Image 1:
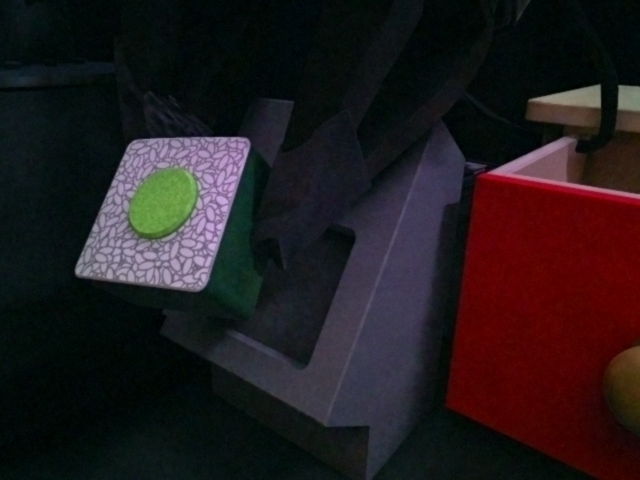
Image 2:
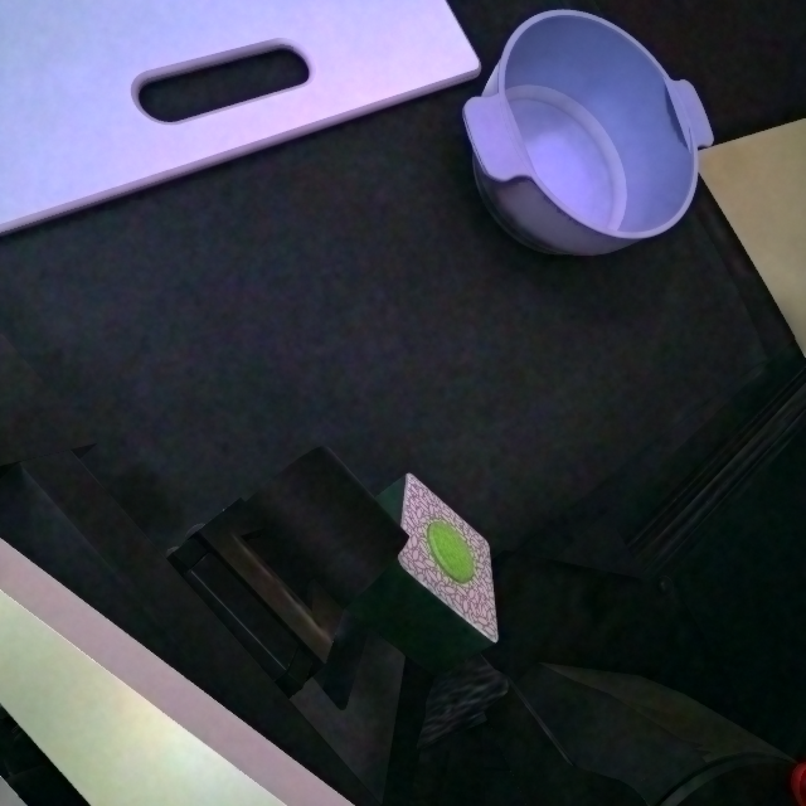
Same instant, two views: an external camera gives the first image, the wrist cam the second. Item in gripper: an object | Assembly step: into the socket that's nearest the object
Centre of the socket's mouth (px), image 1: (276, 278)
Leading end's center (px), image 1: (210, 244)
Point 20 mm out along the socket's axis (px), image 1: (234, 261)
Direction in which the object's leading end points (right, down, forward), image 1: [0.35, 0.42, 0.84]
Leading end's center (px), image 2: (395, 587)
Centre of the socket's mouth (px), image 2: (319, 610)
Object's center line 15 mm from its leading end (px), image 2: (433, 562)
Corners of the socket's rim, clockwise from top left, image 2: (299, 526), (371, 620), (344, 717), (248, 597)
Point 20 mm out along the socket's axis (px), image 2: (371, 578)
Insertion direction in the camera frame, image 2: [-0.80, 0.56, 0.21]
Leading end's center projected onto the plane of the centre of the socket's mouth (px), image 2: (328, 628)
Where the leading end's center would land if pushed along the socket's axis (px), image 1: (266, 267)

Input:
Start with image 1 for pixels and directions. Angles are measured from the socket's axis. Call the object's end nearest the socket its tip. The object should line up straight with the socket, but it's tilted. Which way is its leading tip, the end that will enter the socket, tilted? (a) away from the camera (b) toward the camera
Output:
a

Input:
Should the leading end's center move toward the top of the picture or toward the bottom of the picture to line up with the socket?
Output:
Down

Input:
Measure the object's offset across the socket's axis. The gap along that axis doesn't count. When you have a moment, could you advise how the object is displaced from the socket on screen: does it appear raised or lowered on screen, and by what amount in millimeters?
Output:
Raised, 1.7 mm

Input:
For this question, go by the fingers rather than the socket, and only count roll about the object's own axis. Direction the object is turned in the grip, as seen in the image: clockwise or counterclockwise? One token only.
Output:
counterclockwise

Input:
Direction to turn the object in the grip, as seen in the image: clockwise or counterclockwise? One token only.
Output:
clockwise

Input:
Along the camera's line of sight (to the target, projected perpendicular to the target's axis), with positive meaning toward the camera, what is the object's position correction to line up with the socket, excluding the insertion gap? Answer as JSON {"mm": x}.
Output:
{"mm": 5.4}

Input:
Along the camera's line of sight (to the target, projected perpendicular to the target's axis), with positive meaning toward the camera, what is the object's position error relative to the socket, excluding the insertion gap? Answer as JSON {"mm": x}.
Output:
{"mm": -5.4}

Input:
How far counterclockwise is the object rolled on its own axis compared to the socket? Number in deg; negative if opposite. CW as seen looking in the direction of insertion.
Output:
14

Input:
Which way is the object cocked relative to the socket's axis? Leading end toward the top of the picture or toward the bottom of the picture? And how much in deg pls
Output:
Down, 10°

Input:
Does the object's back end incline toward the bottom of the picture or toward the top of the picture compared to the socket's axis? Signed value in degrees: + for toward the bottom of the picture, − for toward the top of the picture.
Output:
-10
